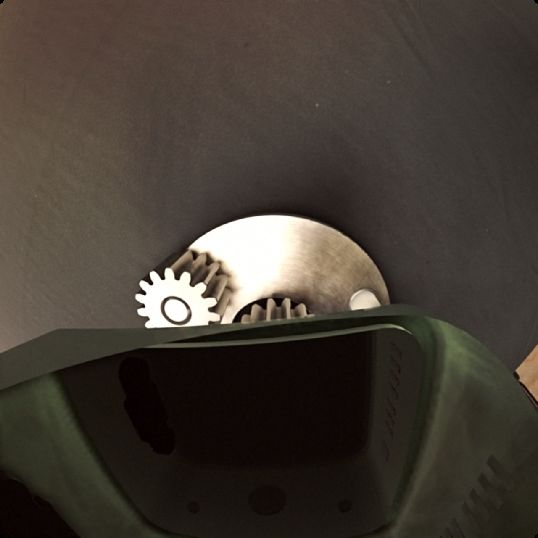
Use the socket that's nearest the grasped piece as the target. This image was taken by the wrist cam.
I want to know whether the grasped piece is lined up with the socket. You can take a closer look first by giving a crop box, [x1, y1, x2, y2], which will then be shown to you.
[200, 220, 390, 410]
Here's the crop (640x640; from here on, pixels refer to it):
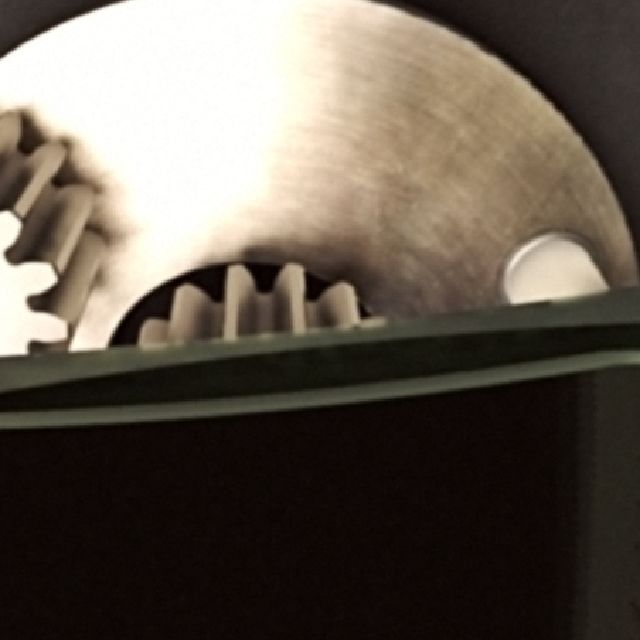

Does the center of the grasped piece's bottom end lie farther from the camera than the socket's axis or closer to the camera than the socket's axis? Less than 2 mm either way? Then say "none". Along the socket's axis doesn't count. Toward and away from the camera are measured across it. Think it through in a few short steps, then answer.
Leading end at (265, 379), socket at (249, 393)
Gap along the axis ≈ 7.8 mm
Pushed straight in, it lands at (266, 351)
Its miss has a component of 42.2 px closer to the camera
Scale that way ≈ 4.84 px/mm
Offset = 42.2 / 4.84 = 8.7 mm
=> Closer

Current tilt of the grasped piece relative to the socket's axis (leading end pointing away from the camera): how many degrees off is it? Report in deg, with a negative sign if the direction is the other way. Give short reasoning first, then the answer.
Leading end at (265, 379)
10 mm back along its center line: (265, 418)
If it were straight, that would be at (264, 418)
The difference has a component of 0.1 px closer to the camera
At about 5.26 px/mm, that's 0.1 / 5.26 = 0.0 mm
Its rear end leans asin(0.0 / 10) = 0° that way
=> 0

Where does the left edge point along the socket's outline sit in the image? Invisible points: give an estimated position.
(102, 385)

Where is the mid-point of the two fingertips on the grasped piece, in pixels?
(266, 429)

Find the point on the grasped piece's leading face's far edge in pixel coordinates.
(260, 479)

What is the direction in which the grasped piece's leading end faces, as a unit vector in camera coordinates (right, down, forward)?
[0.03, -0.37, 0.93]

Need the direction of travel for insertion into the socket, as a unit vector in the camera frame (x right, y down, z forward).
[0.05, -0.37, 0.93]

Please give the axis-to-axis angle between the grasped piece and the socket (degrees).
1°
